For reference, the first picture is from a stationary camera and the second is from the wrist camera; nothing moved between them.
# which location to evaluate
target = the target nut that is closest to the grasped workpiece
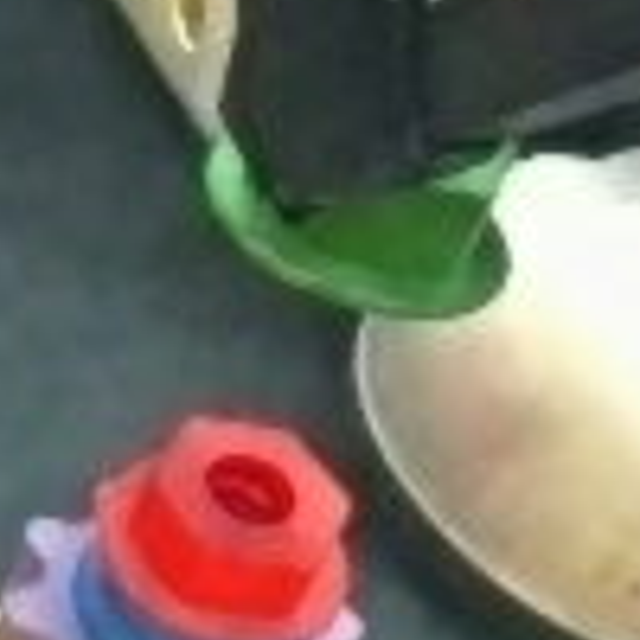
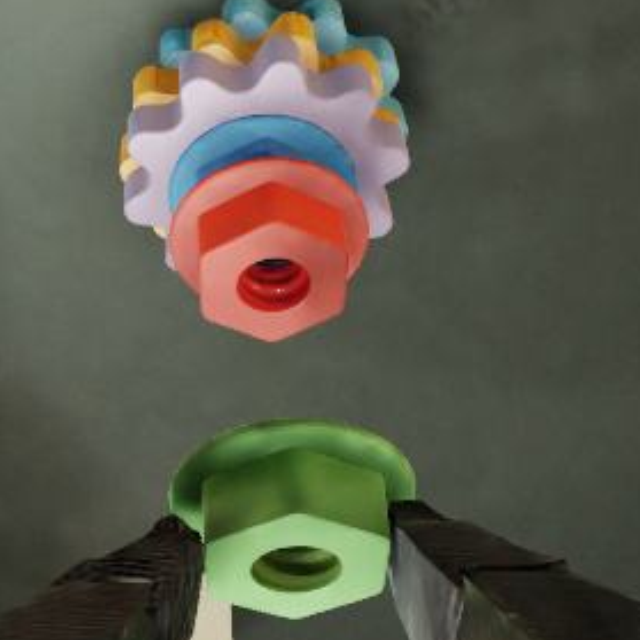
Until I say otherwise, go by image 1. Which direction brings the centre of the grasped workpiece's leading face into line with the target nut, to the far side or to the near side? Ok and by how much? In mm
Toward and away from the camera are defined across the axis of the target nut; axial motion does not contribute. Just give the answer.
near side, 1 mm
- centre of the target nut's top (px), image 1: (252, 486)
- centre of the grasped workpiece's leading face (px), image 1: (354, 225)
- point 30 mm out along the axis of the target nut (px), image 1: (335, 300)
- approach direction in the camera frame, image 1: [-0.25, 0.68, 0.69]
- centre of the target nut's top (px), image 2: (273, 287)
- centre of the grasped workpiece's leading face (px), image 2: (291, 488)
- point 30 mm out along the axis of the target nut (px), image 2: (287, 430)
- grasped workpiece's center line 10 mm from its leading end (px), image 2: (295, 550)
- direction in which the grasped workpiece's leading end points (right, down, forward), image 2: [-0.02, -0.73, 0.68]
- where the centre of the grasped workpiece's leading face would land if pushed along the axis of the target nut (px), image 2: (273, 294)
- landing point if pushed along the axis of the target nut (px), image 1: (244, 477)
